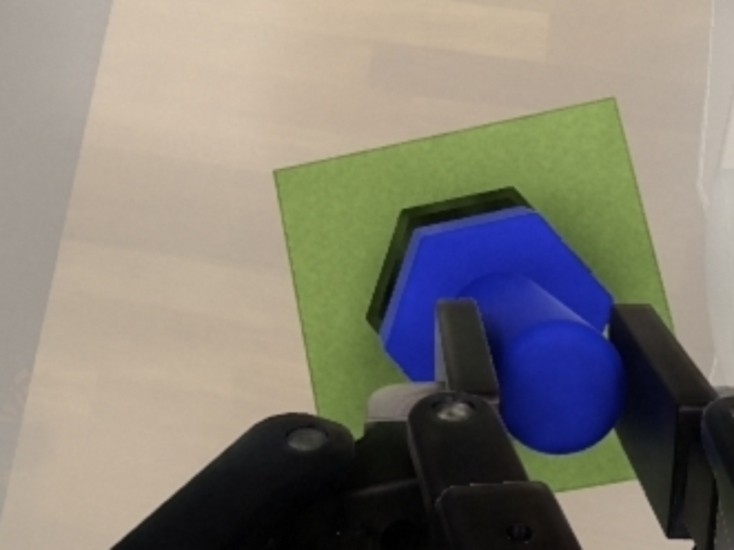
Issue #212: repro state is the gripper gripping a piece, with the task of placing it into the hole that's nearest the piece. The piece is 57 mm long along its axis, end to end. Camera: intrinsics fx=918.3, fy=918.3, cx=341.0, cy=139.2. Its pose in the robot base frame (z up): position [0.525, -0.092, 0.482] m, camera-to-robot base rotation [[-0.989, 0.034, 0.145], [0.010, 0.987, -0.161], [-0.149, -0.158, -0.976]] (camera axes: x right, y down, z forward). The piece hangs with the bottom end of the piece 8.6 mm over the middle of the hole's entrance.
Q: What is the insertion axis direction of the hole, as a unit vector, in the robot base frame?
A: [0.00, 0.00, -1.00]
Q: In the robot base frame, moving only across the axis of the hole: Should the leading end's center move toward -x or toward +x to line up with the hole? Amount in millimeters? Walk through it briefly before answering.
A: Move to the right ≈ -1.9 mm, along [-1.00, 0.01, 0.00]
Move toward the bottom of the picture ≈ -3.0 mm, along [0.01, 1.00, 0.00]
x: -1.9 × -1.0 + -3.0 × 0.01 = 1.9 mm
Final answer: 1.9 mm +x
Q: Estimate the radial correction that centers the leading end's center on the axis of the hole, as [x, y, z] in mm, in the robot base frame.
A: [1.9, -3.0, 0.0]
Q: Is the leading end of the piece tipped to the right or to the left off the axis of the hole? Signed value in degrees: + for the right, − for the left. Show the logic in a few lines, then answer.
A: Leading end at [487, 311]
50 mm back along its center line: [553, 379]
If it were straight, that would be at [489, 318]
The difference has a component of 62.6 px to the right
At about 6.01 px/mm, that's 62.6 / 6.01 = 10.4 mm
Its rear end leans asin(10.4 / 50) = 12° that way, so its leading end points to the left
Final answer: -12
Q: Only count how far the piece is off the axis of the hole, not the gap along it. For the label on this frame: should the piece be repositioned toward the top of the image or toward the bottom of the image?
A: Top
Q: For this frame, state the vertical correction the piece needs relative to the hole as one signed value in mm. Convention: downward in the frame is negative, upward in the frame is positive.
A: +3.0 mm
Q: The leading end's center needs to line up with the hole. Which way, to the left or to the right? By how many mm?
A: 1.9 mm left
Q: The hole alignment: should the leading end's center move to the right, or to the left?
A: left
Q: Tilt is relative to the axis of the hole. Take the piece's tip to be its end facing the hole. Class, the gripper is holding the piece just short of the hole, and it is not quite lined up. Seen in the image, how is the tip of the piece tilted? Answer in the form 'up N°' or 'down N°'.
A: up 12°
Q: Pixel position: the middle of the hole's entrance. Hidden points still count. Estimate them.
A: [478, 297]
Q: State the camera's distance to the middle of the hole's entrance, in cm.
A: 21.9 cm
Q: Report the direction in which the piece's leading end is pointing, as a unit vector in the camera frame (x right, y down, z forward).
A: [-0.06, -0.05, 1.00]
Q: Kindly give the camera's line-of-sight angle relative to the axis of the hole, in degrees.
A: 1
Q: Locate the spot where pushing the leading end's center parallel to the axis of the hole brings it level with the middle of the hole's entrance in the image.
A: [487, 310]
